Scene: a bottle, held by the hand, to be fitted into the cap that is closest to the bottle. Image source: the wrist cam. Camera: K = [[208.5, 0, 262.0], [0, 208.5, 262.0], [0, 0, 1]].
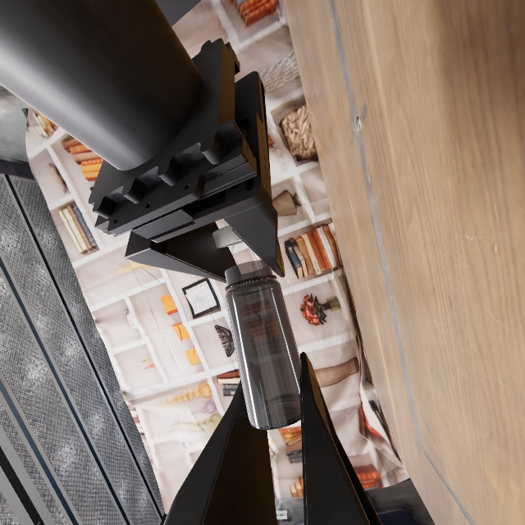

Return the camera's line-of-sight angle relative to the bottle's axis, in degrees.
77
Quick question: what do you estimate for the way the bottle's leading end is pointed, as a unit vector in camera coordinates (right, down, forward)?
[-0.24, -0.94, 0.24]
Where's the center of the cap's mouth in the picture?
(241, 241)
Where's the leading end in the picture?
(247, 267)
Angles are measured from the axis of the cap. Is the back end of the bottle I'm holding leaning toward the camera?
Yes.
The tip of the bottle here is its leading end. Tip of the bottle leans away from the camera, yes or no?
Yes
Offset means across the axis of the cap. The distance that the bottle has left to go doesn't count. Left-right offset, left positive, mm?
1.4 mm
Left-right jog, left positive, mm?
-1.4 mm
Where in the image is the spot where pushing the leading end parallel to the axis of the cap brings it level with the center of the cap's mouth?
(239, 241)
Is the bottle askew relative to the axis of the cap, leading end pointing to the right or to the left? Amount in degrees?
3° right
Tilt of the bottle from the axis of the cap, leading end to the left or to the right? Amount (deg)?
3° right
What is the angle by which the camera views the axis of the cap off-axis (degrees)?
87
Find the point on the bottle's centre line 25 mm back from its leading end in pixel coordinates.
(256, 305)
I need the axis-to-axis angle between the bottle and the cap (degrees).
18
